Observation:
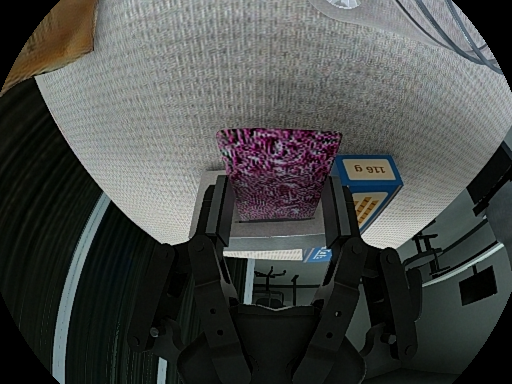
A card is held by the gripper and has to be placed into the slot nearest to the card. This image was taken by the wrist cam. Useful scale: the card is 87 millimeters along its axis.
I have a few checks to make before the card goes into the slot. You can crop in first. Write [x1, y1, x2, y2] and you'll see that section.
[180, 70, 360, 250]
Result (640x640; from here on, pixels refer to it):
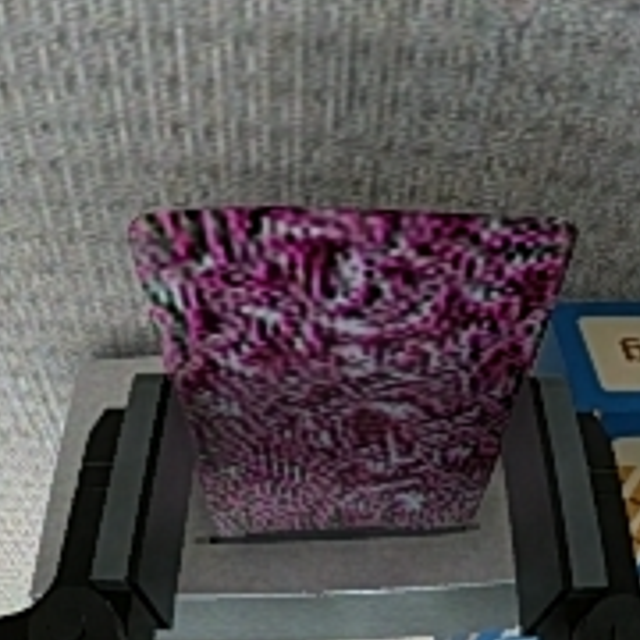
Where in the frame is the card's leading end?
[346, 529]
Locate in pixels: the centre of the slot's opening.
[338, 533]
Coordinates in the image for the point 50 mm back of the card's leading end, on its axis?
[351, 395]
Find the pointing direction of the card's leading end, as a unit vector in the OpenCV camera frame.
[0.08, 0.55, 0.83]
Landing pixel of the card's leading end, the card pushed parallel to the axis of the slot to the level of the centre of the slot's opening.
[346, 534]
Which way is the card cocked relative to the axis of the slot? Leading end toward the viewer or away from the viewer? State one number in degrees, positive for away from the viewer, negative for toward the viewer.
4
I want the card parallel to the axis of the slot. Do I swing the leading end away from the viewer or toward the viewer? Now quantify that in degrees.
toward, 4°
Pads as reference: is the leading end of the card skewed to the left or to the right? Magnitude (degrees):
0°
